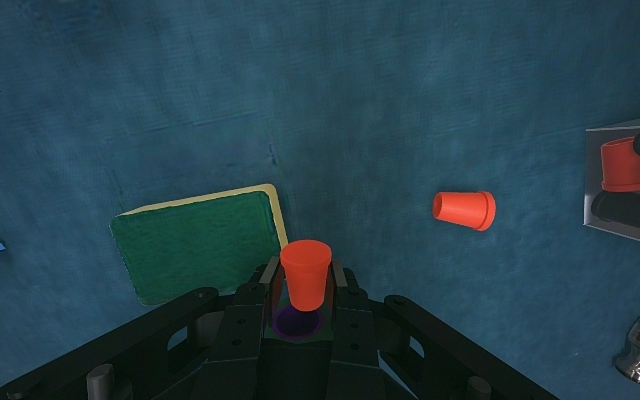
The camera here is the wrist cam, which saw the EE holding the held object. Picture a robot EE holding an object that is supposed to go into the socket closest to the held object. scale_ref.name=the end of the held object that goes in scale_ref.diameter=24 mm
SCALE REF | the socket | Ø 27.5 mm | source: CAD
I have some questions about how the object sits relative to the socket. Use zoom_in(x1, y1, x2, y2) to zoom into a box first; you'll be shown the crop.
zoom_in(240, 230, 400, 390)
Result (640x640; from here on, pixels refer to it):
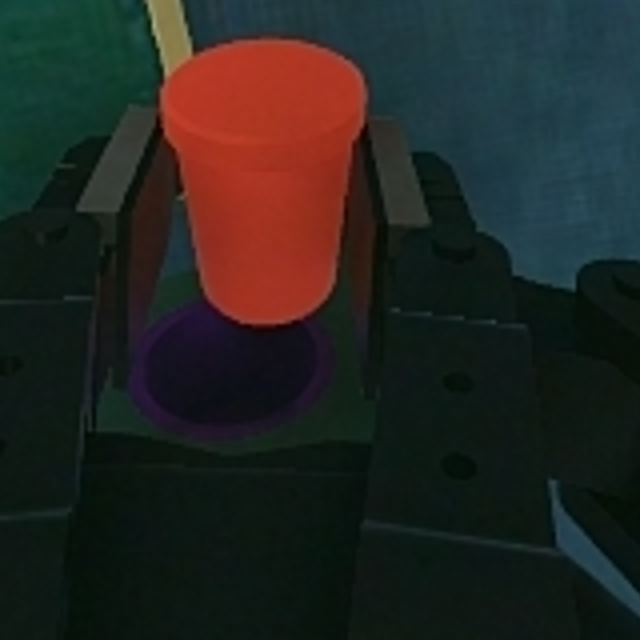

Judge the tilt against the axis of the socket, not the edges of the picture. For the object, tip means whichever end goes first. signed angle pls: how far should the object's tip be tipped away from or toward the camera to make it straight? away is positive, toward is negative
-5°

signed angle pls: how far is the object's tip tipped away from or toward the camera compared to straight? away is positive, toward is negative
+5°

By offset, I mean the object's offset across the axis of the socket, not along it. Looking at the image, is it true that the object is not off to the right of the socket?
No

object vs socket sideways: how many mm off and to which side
6.5 mm, right

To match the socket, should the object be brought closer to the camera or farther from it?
Farther

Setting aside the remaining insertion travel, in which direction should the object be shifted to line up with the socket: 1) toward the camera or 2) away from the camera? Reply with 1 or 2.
2

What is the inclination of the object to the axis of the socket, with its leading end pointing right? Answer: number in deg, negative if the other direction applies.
-1

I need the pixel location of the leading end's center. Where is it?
(268, 279)

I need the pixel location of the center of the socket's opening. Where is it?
(231, 359)

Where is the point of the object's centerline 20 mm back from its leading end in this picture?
(265, 167)

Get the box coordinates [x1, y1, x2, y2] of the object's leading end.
[201, 236, 335, 329]

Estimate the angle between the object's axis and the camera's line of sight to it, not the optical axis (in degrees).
50

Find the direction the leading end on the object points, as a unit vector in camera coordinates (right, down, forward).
[0.01, 0.95, 0.31]

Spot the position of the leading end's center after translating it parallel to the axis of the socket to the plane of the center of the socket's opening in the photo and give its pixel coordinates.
(273, 364)

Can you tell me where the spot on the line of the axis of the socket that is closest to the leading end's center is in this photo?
(225, 275)
